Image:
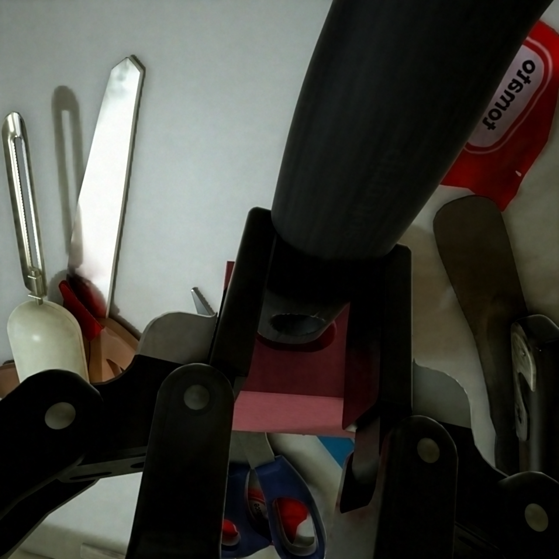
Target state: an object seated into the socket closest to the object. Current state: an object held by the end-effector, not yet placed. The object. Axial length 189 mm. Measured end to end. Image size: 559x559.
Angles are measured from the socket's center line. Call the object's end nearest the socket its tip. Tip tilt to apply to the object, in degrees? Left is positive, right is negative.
-6°
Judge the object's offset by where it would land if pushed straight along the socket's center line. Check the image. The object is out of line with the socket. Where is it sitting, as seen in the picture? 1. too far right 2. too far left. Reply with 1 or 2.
2
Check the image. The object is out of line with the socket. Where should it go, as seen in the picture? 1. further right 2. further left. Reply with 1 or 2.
1
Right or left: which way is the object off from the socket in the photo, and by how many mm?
Left, 2.1 mm
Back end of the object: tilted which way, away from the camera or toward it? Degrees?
Away from the camera, 4°
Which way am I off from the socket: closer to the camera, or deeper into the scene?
Closer to the camera.
